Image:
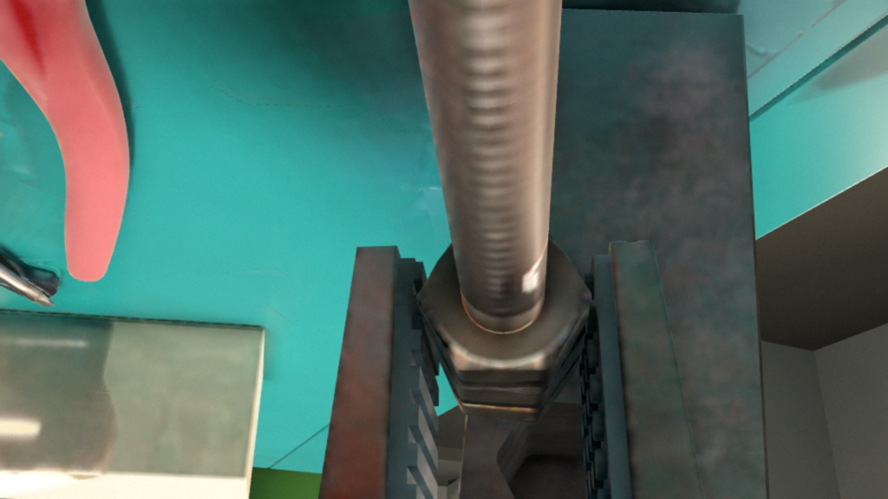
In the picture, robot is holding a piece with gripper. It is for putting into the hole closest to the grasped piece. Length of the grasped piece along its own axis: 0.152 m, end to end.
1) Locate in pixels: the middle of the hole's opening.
(564, 461)
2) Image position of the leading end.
(507, 359)
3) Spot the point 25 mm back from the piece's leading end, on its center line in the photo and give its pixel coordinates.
(502, 286)
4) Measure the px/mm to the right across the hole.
6.6
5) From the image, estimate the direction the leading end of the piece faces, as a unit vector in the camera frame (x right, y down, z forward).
[0.09, 0.42, 0.90]
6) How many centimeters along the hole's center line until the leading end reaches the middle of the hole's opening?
Can't tell exactly when looking along the axis: roughly 2.00 to 3.40 cm. A look from the side would help.
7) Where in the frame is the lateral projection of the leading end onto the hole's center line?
(573, 423)
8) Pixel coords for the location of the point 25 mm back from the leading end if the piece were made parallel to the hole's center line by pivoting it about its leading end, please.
(504, 284)
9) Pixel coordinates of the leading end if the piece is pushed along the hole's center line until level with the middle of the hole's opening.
(508, 406)
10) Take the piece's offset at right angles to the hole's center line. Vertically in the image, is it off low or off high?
High
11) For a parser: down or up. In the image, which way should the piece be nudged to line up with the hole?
down
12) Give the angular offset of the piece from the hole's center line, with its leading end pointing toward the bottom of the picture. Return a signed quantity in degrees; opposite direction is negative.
-1
